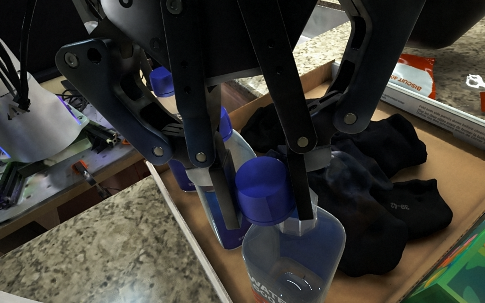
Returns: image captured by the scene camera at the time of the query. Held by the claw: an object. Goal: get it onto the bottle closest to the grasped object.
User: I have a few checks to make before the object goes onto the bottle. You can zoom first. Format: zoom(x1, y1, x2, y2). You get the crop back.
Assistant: zoom(190, 123, 370, 303)
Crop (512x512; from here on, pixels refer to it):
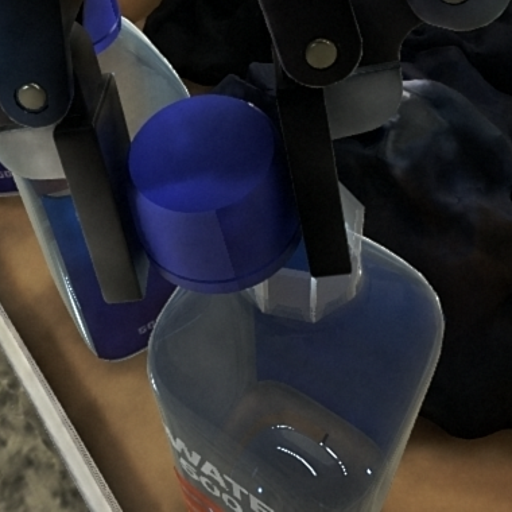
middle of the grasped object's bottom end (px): (221, 219)
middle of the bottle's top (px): (297, 219)
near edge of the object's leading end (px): (222, 296)
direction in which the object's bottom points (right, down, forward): [0.24, 0.68, 0.69]
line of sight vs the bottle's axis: 33°
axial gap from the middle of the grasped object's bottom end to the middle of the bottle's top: 4.5 mm
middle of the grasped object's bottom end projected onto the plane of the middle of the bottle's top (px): (223, 232)
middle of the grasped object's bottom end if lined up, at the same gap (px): (297, 206)
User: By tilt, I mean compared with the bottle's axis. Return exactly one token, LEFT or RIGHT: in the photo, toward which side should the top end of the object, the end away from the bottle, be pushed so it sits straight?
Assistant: RIGHT
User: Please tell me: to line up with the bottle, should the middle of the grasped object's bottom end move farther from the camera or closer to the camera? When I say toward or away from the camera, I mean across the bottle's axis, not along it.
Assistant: farther
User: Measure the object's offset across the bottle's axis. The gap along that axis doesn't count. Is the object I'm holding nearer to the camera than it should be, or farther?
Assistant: It's nearer than it should be.
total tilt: 6°
